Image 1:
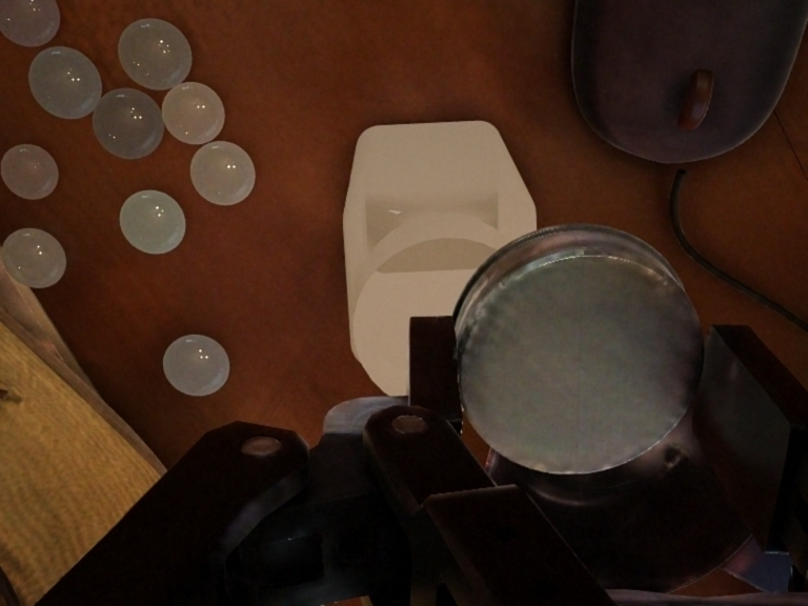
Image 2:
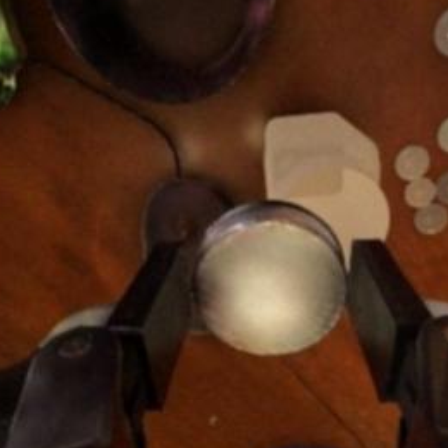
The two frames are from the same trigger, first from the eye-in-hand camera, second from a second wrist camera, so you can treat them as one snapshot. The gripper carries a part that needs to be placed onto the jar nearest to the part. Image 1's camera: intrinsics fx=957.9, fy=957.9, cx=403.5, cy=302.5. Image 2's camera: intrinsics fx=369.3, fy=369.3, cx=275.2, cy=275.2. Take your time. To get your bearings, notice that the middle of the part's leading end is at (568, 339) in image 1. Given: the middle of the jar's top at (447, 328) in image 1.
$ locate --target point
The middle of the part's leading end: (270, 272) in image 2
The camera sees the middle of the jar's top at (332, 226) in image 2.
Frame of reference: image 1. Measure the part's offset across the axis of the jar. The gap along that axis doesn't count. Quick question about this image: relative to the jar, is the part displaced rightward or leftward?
It's displaced rightward.

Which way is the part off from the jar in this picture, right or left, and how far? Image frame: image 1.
Right, 21.4 mm
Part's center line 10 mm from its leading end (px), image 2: (270, 290)
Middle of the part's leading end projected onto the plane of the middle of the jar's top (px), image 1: (552, 300)
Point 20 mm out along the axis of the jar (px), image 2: (342, 253)
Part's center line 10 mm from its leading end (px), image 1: (578, 365)
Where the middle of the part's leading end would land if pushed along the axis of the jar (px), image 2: (270, 246)
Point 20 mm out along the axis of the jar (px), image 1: (453, 374)
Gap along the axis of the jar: 18.6 mm

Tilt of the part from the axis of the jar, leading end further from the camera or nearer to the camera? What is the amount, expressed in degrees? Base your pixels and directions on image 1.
Nearer, 1 degree

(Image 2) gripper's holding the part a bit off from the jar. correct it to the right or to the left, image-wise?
to the right
